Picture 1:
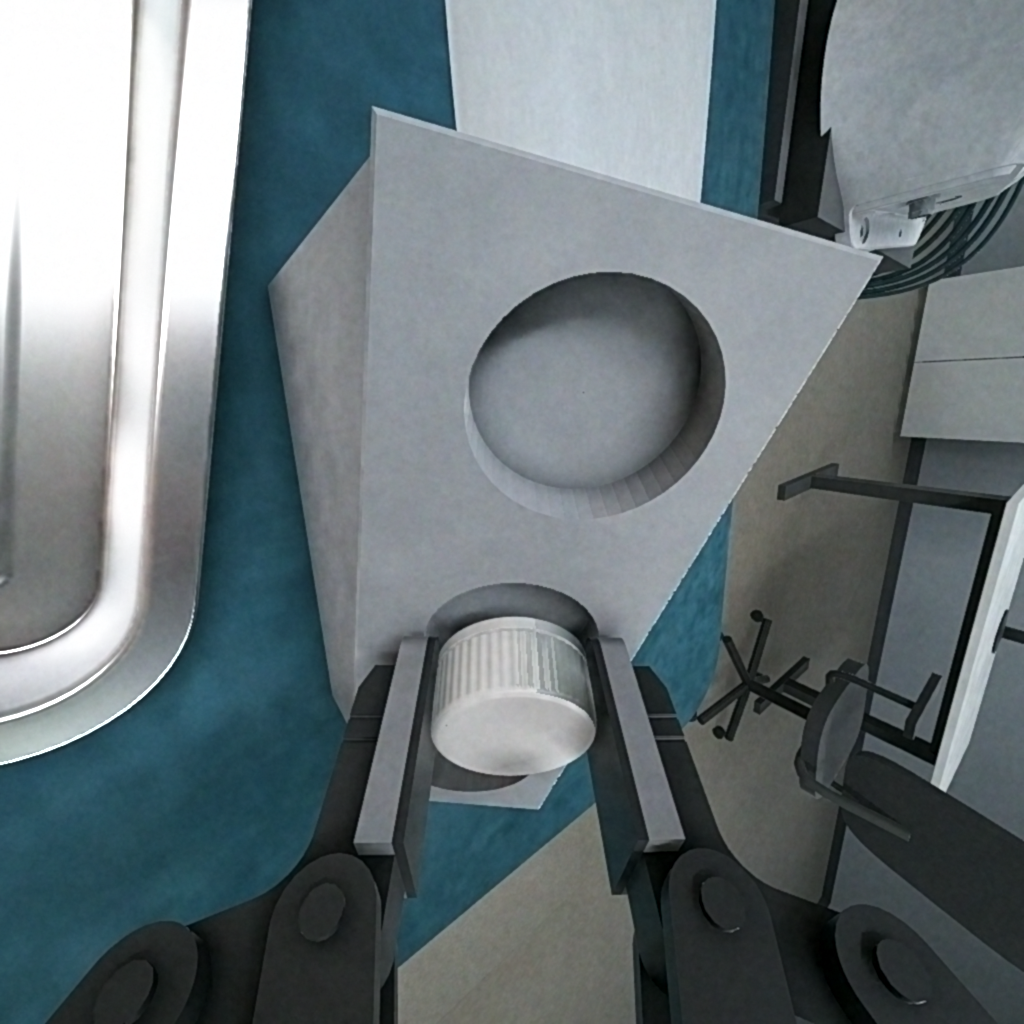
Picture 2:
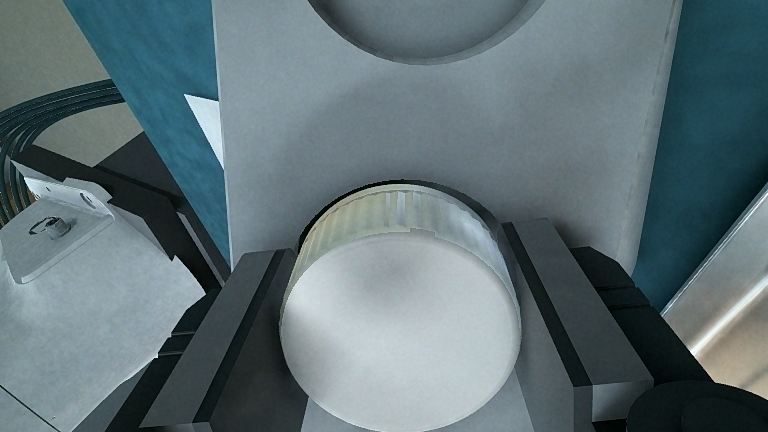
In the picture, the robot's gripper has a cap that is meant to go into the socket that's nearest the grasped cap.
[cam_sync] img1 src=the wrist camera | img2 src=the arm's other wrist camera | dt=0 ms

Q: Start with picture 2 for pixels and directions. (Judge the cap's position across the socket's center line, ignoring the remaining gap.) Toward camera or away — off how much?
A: 3.3 mm toward the camera.
